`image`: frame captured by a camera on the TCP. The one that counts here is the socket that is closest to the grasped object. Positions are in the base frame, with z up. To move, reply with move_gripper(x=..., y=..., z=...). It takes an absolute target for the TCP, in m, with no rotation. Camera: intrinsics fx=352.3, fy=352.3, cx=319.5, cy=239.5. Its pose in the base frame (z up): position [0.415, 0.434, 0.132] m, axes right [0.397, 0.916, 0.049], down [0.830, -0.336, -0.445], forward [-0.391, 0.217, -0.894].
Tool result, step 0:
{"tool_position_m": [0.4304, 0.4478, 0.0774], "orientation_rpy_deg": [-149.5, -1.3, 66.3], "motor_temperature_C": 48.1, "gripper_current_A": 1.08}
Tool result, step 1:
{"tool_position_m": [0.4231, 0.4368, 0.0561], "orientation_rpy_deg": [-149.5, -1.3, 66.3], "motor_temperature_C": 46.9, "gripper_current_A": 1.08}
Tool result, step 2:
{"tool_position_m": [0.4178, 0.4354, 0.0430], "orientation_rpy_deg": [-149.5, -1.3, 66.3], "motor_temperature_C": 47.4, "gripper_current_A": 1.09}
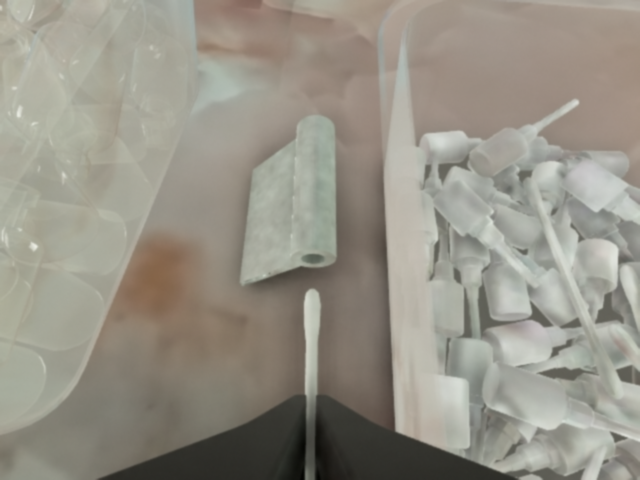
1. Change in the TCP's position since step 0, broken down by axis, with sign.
[-0.0126, -0.0124, -0.0344]

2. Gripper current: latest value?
1.09 A
